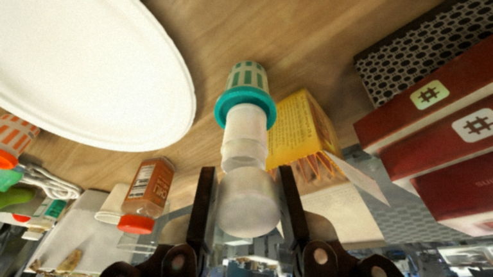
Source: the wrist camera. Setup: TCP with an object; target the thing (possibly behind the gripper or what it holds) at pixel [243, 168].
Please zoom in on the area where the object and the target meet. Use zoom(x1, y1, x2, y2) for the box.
zoom(190, 120, 320, 250)
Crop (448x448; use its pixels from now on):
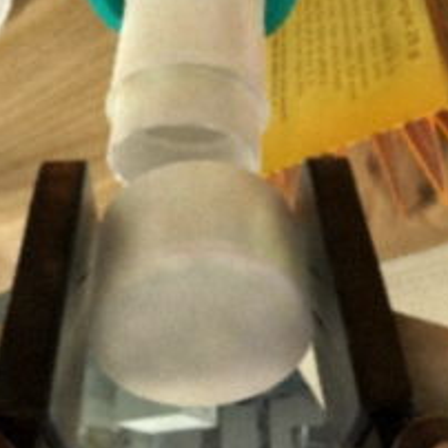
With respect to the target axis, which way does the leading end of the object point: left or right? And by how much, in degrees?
3 deg left
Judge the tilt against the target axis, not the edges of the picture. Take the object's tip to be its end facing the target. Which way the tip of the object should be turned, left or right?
It should be turned to the right.
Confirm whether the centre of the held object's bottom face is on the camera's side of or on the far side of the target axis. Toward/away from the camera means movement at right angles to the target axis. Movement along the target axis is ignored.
Camera's side
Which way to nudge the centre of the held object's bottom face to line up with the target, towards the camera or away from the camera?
Away
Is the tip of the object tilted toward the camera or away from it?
away
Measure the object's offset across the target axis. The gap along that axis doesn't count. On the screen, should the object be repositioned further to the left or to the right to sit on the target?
It should be repositioned further to the left.
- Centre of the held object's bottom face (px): [197, 237]
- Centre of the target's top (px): [184, 166]
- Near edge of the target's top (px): [185, 122]
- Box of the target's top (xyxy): [107, 123, 262, 203]
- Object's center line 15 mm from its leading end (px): [200, 312]
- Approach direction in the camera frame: [0.03, -0.77, 0.64]
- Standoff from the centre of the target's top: 17.5 mm
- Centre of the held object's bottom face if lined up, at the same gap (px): [180, 253]
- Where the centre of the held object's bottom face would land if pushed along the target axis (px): [200, 148]
